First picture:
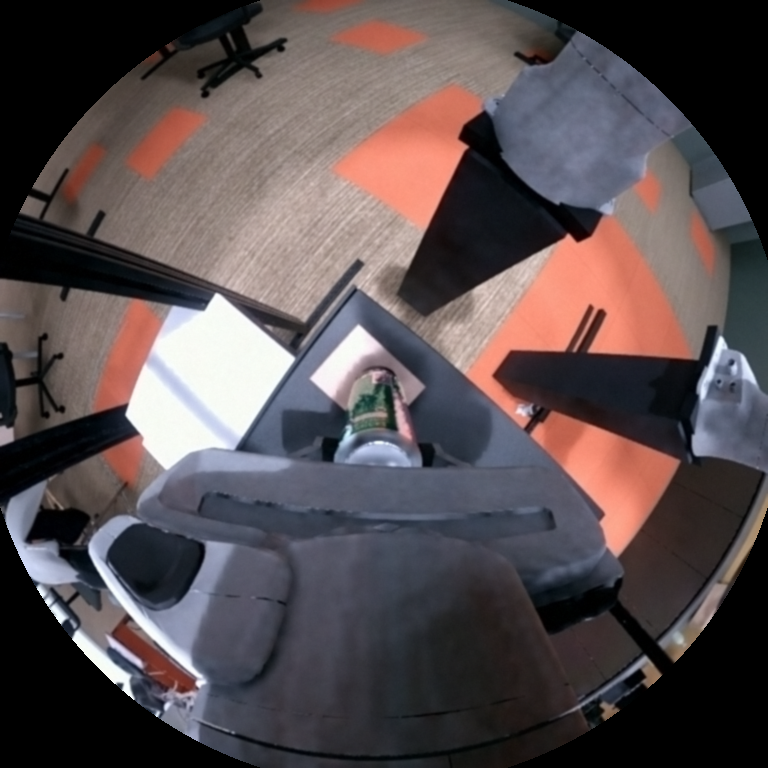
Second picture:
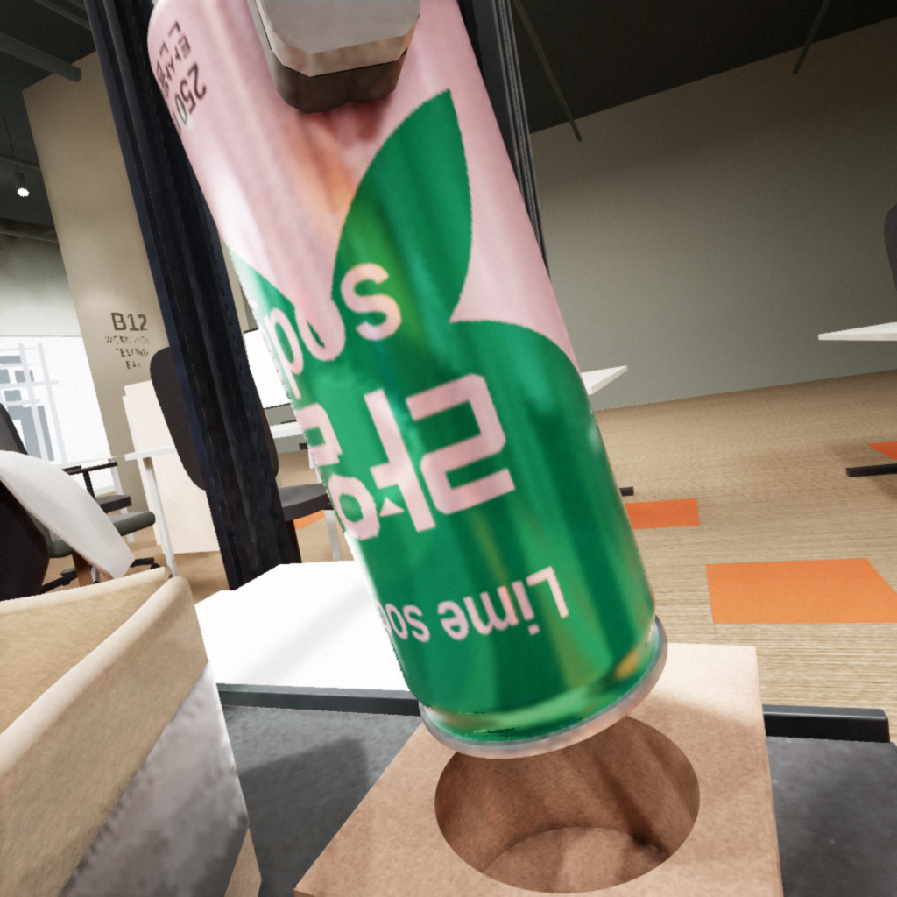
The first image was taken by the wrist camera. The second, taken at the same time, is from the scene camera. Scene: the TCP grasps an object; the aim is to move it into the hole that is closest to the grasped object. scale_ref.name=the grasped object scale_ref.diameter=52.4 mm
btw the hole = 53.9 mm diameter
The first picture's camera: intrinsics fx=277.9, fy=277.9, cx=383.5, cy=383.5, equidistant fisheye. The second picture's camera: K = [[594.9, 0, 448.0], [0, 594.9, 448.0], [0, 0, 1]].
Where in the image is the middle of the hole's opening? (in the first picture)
(377, 390)

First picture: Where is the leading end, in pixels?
(377, 394)

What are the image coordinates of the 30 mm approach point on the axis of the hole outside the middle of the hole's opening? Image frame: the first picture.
(378, 394)

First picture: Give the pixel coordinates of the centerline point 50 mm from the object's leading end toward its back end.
(377, 414)

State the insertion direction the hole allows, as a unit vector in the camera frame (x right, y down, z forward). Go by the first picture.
[-0.04, -0.12, 0.99]

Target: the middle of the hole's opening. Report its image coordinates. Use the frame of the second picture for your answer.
(561, 781)

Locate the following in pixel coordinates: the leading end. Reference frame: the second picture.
(540, 666)

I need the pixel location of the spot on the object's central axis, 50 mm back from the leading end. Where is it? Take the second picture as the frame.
(455, 441)

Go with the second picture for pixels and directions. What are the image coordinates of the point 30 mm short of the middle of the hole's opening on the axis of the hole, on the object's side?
(539, 646)

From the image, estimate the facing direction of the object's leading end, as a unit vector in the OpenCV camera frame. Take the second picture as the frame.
[0.35, 0.93, 0.15]

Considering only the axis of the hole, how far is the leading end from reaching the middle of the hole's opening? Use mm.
25.4 mm

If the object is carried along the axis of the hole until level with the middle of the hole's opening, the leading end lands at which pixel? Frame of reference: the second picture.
(558, 779)

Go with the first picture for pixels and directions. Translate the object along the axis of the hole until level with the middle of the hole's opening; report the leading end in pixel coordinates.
(377, 390)

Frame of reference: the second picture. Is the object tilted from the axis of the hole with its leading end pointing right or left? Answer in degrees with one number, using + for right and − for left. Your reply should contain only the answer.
10.4

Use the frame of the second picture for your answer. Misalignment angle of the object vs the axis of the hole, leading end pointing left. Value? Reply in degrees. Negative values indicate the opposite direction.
-10.4

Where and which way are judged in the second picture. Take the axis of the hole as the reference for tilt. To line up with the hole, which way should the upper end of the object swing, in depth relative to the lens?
Away from the lens

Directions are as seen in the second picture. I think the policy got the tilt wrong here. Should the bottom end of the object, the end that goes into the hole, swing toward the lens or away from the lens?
toward

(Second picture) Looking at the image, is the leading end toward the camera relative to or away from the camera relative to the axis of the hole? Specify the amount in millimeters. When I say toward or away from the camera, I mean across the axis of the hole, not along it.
Away, 0.4 mm

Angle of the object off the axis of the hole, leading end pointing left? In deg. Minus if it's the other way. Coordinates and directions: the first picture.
-1.1

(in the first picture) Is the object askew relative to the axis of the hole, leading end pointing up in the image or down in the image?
Up

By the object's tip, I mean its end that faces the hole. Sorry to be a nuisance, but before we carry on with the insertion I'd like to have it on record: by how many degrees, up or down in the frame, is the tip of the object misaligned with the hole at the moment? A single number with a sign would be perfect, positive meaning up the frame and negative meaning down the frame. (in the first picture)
+10.8°
